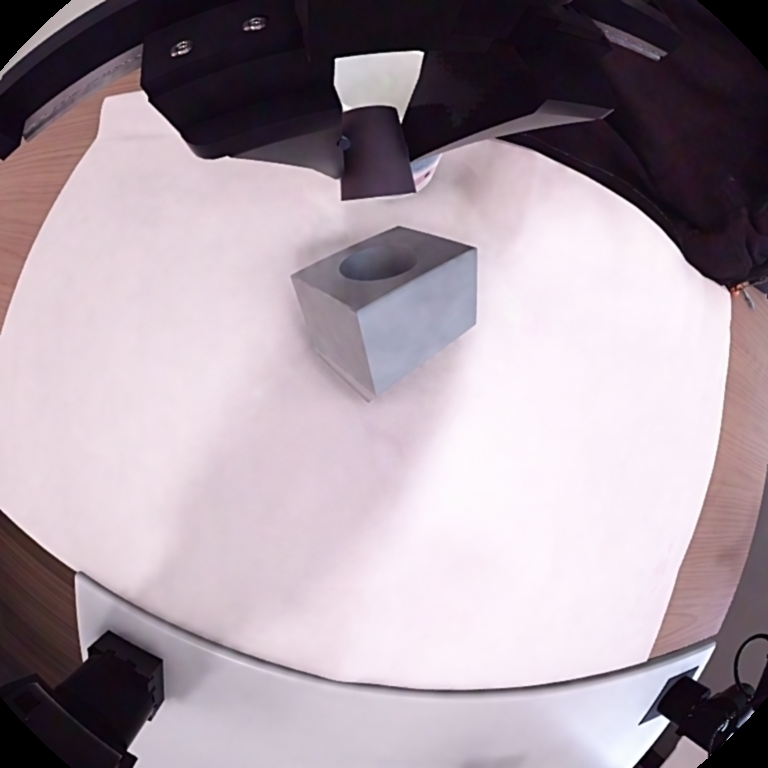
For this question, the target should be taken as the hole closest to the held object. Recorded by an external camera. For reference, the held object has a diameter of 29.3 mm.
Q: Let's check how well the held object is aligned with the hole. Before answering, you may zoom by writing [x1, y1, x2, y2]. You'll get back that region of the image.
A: [270, 90, 520, 340]
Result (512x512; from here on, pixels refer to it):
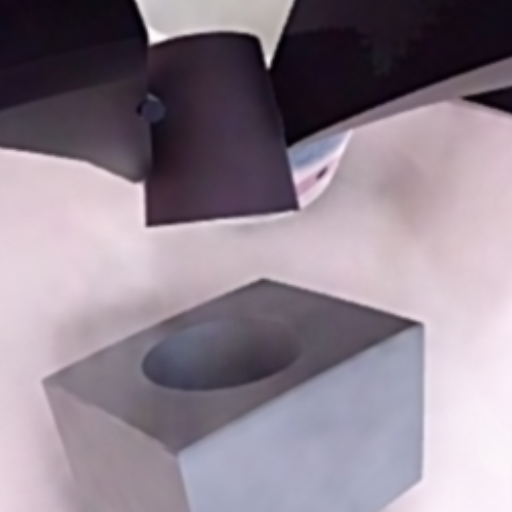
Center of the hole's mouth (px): (222, 350)
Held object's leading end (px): (222, 216)
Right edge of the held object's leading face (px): (299, 209)
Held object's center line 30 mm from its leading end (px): (203, 67)
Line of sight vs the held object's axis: 88°
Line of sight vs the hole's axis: 65°
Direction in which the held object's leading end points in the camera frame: [0.11, 0.83, 0.55]
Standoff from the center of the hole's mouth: 28 mm
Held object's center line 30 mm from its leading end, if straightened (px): (196, 65)
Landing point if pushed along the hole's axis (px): (243, 345)
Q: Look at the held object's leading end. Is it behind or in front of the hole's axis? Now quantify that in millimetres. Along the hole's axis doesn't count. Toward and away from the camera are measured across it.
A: Behind, 1 mm
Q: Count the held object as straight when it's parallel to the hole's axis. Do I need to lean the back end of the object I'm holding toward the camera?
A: Yes.
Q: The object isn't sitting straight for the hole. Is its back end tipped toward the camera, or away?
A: Away
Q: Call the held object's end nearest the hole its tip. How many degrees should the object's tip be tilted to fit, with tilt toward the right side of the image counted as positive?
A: 3°
